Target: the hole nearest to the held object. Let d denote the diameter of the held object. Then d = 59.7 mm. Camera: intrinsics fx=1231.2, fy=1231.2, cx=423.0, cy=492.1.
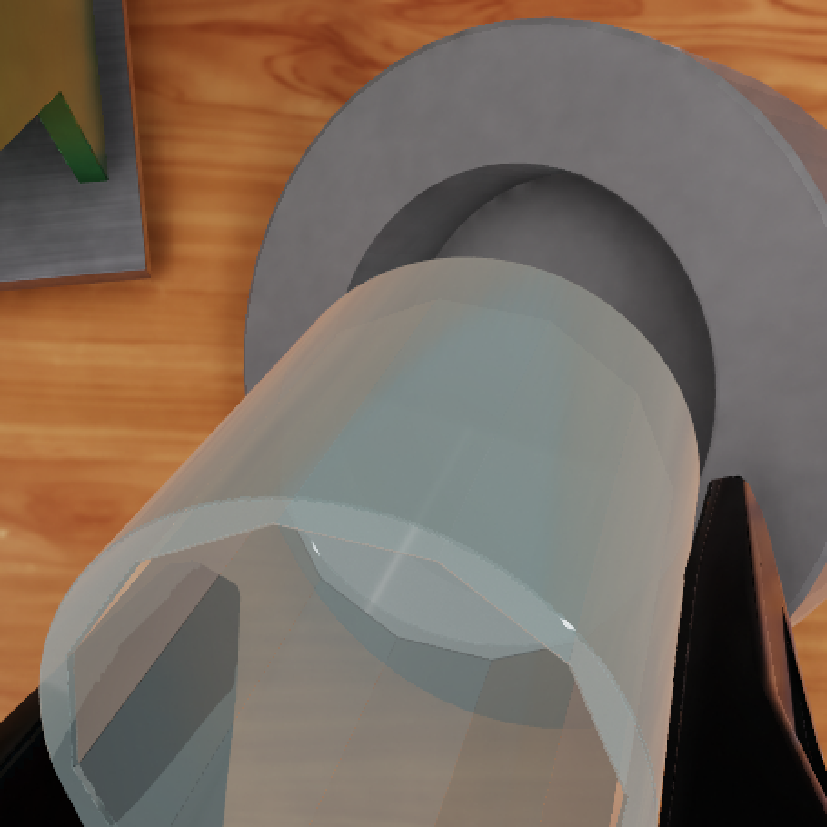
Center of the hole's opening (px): (505, 388)
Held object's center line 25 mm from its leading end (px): (435, 558)
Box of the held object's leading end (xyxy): [275, 256, 699, 645]
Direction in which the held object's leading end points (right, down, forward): [0.25, -0.46, 0.85]
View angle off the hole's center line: 30°
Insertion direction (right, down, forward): [0.55, -0.15, 0.82]
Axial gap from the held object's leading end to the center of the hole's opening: 0.013 m
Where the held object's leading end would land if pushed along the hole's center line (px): (523, 454)
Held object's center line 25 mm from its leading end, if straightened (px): (372, 493)
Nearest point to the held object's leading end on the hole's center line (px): (459, 396)

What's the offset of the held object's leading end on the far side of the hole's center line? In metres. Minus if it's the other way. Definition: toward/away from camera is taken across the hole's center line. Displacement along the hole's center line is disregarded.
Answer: -0.001

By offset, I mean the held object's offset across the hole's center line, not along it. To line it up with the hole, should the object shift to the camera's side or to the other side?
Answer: the other side

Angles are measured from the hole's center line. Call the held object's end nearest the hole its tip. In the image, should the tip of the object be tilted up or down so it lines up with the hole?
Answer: down

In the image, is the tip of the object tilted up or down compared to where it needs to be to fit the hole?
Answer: up

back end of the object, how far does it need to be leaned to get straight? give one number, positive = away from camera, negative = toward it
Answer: +14°

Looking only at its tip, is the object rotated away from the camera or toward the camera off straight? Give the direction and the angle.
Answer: Away from the camera, 14°
